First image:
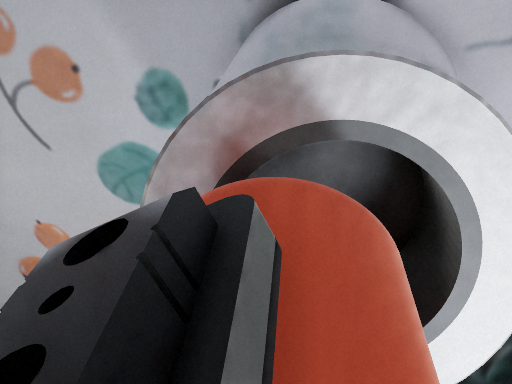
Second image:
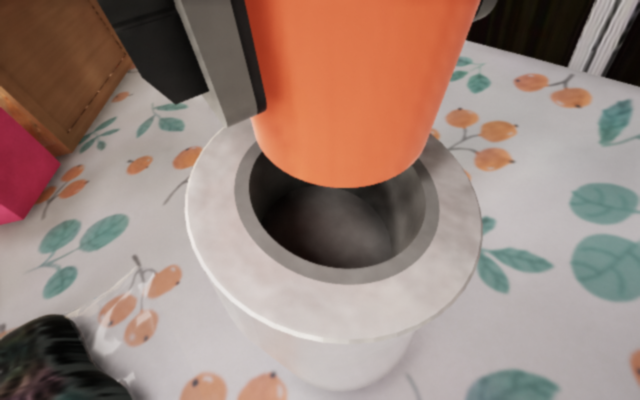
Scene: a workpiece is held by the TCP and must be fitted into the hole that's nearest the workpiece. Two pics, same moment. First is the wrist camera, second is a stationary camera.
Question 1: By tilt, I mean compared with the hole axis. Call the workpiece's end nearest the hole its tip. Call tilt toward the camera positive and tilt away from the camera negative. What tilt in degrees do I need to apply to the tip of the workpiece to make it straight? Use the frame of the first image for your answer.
-7°

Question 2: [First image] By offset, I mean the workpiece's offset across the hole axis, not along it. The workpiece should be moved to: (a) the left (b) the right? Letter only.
b

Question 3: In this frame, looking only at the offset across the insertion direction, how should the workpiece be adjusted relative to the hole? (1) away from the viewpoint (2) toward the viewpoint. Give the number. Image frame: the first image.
1

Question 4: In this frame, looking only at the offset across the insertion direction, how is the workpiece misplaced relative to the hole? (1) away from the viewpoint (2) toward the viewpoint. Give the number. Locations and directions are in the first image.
2
